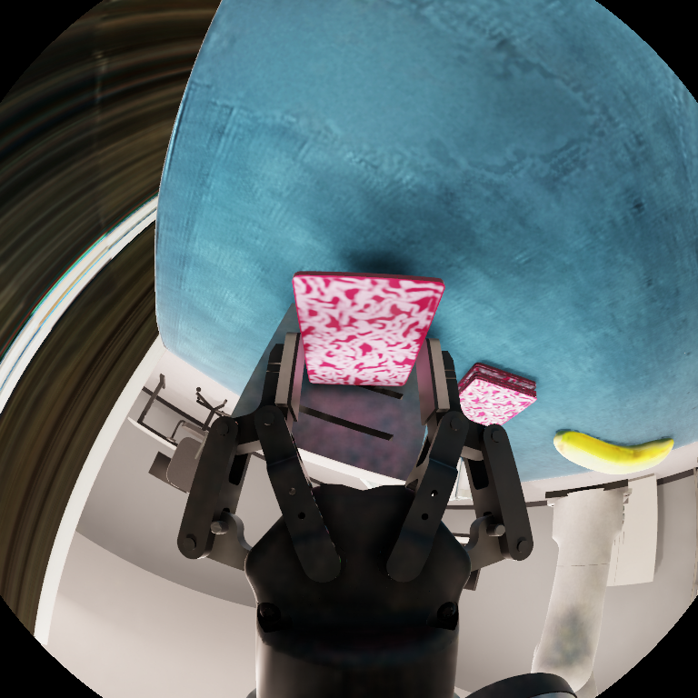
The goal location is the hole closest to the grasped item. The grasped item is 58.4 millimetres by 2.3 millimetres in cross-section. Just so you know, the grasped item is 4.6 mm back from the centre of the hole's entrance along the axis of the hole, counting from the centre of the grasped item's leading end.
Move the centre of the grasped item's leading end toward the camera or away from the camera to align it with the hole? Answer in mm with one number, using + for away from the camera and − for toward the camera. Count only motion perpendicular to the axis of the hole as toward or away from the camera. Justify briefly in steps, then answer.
Leading end at (357, 383), hole at (357, 382)
Gap along the axis ≈ 4.6 mm
Pushed straight in, it lands at (356, 386)
Its miss has a component of 3.9 px toward the camera
Scale that way ≈ 1.4 px/mm
Offset = 3.9 / 1.4 = 2.8 mm
Answer: 2.8

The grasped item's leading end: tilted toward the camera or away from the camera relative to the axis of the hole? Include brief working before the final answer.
Leading end at (357, 383)
50 mm back along its center line: (363, 335)
If it were straight, that would be at (371, 334)
The difference has a component of 3.1 px toward the camera
At about 1.68 px/mm, that's 3.1 / 1.68 = 1.8 mm
Its rear end leans asin(1.8 / 50) = 2° that way, so its leading end points away from the camera
Answer: Away

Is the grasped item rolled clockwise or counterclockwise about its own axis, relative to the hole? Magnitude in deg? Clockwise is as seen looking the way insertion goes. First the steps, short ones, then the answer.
Across its leading end, its midline runs from (310, 381) to (403, 384)
Matched to the hole, that would run from (313, 370) to (402, 395)
So it's rolled about 16° counterclockwise
Answer: Counterclockwise, 16°
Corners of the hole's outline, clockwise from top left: (313, 365), (403, 394), (401, 400), (311, 371)
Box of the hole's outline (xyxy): [311, 365, 403, 400]
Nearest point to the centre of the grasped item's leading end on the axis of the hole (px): (358, 379)
